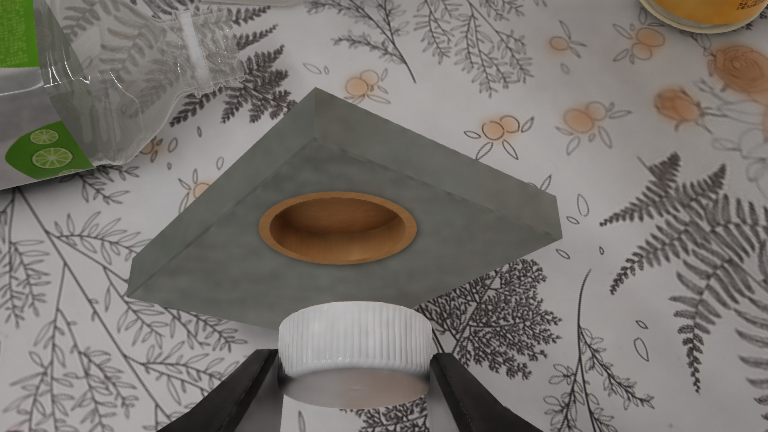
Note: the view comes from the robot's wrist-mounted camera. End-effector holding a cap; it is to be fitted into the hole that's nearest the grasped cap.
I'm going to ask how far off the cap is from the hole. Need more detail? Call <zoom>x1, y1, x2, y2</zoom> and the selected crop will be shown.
<zoom>210, 52, 590, 432</zoom>
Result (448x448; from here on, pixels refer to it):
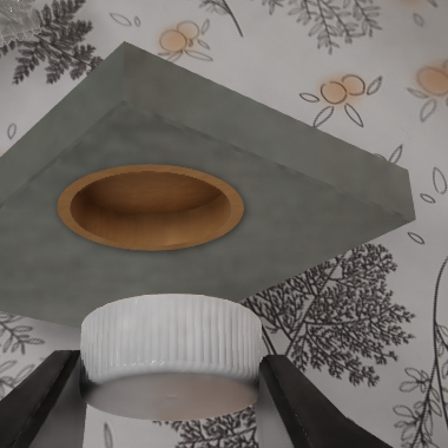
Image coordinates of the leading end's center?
(171, 328)
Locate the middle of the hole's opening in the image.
(151, 211)
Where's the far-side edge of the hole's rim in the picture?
(151, 245)
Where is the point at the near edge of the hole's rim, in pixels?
(150, 171)
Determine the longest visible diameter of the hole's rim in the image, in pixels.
161 px
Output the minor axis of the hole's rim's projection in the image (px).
74 px
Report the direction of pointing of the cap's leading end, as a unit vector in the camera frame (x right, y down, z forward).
[-0.02, -0.87, 0.50]
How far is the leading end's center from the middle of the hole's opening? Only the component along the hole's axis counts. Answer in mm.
28.4 mm
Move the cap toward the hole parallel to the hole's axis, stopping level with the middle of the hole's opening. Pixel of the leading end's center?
(171, 192)
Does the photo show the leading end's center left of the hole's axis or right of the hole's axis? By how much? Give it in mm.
Right, 4.2 mm
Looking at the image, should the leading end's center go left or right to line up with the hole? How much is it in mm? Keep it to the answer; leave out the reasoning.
Left, 4.2 mm
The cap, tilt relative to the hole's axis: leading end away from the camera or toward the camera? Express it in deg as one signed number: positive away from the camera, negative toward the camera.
1
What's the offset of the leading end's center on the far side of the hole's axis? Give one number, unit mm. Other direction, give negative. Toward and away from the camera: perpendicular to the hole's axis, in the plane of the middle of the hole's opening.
-8.4
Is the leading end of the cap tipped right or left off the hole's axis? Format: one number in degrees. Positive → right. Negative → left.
0
